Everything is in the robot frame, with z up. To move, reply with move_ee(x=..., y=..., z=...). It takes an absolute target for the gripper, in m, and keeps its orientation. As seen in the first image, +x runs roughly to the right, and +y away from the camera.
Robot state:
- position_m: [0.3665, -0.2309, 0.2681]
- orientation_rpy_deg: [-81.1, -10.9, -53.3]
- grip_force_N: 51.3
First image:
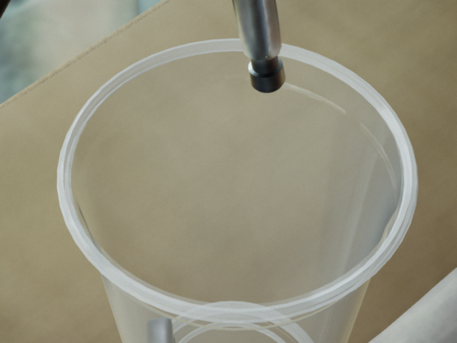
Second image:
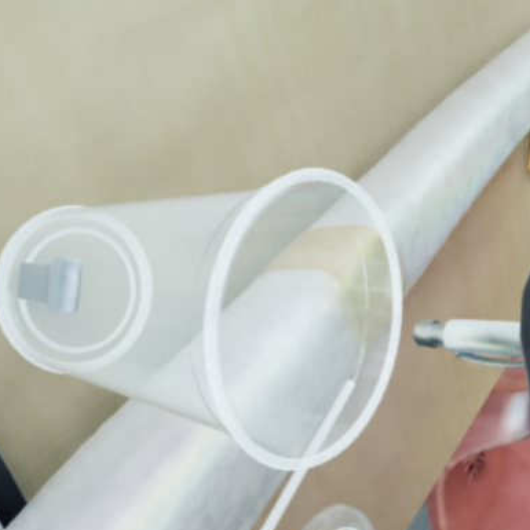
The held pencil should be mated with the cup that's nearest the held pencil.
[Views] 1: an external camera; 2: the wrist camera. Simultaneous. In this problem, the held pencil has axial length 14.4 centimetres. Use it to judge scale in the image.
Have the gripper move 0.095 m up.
move_ee(x=0.3665, y=-0.2309, z=0.3631)
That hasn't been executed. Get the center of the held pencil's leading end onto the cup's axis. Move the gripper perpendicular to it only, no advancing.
move_ee(x=0.3592, y=-0.2317, z=0.2681)
